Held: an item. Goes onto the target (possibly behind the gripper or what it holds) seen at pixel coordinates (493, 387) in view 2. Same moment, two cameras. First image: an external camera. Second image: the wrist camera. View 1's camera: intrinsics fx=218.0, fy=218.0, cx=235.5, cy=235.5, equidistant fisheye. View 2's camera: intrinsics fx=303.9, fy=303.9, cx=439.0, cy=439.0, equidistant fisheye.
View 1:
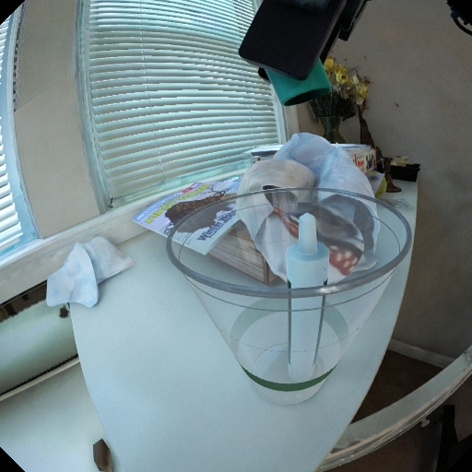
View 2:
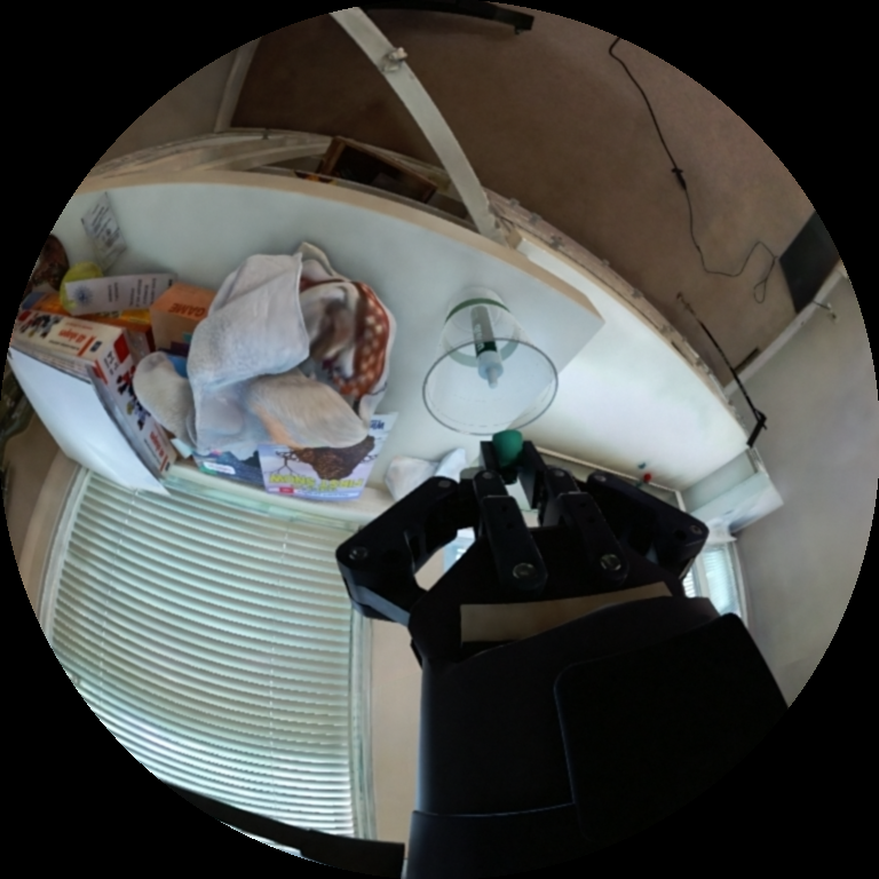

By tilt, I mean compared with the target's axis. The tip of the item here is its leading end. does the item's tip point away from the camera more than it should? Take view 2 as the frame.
no
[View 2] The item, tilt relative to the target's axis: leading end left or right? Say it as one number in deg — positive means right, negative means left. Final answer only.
7
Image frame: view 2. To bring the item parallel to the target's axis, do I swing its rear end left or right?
right
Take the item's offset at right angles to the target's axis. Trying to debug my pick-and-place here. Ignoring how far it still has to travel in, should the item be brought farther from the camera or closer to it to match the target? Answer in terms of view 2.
Farther
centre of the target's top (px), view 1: (307, 214)
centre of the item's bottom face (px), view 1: (307, 98)
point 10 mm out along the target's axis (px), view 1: (306, 188)
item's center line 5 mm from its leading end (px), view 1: (301, 85)
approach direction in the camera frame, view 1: [0.14, 0.91, 0.40]
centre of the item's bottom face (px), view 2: (506, 435)
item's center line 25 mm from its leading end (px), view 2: (508, 478)
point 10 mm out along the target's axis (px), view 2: (495, 398)
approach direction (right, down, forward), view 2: [-0.01, -0.81, 0.59]
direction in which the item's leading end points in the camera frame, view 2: [0.05, -0.92, 0.39]
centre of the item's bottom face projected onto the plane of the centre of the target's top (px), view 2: (497, 383)
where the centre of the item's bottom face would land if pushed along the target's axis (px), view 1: (316, 215)
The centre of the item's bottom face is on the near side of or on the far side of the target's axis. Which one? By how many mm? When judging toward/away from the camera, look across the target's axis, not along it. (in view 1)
near side, 2 mm
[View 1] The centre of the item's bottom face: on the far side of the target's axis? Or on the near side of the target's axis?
near side
